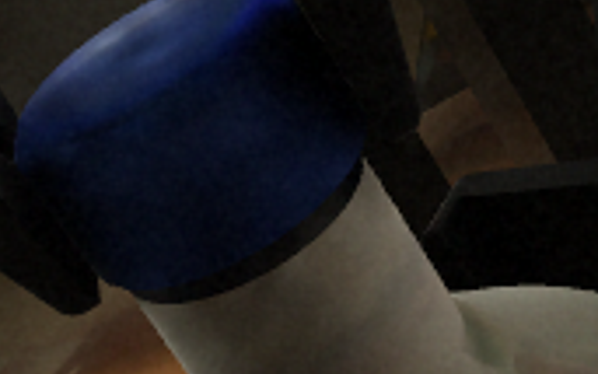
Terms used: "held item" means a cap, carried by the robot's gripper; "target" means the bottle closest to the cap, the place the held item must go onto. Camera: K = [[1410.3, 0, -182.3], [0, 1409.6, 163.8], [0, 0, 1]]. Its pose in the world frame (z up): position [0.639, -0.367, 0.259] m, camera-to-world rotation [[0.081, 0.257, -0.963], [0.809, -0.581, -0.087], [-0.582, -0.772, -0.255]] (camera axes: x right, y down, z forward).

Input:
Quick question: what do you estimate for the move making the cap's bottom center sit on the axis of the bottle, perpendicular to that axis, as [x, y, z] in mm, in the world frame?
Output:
[1.6, -0.5, 0.0]

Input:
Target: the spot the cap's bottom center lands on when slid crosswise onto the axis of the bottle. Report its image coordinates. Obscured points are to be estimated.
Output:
x=224, y=194

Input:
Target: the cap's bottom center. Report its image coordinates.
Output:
x=222, y=187

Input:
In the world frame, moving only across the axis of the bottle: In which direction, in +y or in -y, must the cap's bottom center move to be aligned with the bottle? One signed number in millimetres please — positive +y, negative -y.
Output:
-1

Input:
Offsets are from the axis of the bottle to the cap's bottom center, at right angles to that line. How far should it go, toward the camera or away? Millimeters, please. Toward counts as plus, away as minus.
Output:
+2 mm

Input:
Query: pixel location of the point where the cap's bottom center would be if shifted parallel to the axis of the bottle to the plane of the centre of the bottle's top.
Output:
x=236, y=207

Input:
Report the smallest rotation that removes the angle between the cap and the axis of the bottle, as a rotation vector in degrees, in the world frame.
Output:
[-1, -1, 0]

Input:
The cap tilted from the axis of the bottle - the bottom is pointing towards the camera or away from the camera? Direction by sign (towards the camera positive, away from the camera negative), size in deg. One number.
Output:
-1

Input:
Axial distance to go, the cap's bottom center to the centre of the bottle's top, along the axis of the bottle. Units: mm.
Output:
3 mm

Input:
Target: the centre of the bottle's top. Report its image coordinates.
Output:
x=238, y=215

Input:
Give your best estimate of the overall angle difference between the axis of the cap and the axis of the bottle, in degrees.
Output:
1
